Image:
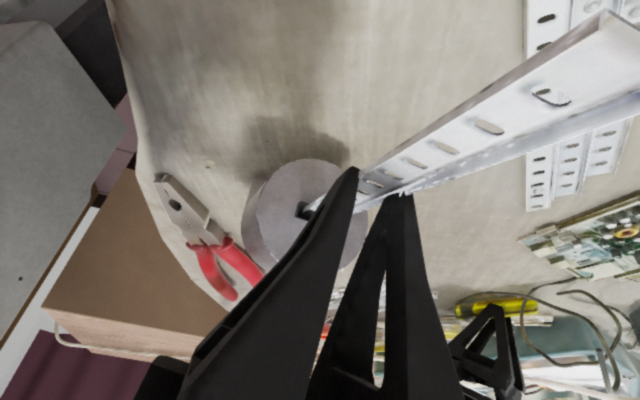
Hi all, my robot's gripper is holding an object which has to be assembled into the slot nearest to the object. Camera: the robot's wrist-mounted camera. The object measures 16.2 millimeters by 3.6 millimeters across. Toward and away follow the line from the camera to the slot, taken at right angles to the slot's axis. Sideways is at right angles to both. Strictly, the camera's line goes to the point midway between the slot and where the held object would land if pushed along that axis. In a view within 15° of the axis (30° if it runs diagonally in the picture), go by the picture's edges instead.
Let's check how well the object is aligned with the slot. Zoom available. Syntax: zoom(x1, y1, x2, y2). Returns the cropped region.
zoom(270, 160, 370, 260)
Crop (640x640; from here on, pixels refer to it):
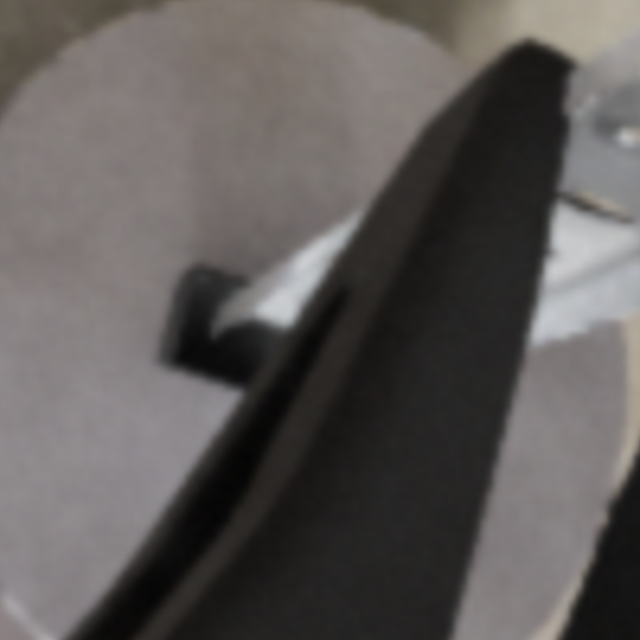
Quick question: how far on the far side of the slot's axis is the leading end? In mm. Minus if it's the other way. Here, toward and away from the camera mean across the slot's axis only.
0.2
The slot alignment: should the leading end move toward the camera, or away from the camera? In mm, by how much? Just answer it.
Toward, 0.2 mm
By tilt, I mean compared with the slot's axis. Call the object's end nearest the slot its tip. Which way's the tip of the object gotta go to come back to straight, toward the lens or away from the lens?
Toward
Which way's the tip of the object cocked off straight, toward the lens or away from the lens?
Away
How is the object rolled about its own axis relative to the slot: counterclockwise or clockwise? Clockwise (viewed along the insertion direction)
Clockwise
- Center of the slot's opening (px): (295, 354)
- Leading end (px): (300, 350)
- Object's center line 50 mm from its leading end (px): (489, 257)
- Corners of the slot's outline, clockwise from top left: (198, 270), (413, 346), (391, 437), (172, 362)
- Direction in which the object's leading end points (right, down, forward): [-0.26, 0.16, 0.95]
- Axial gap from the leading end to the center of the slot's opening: 0.9 mm
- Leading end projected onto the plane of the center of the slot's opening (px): (296, 352)
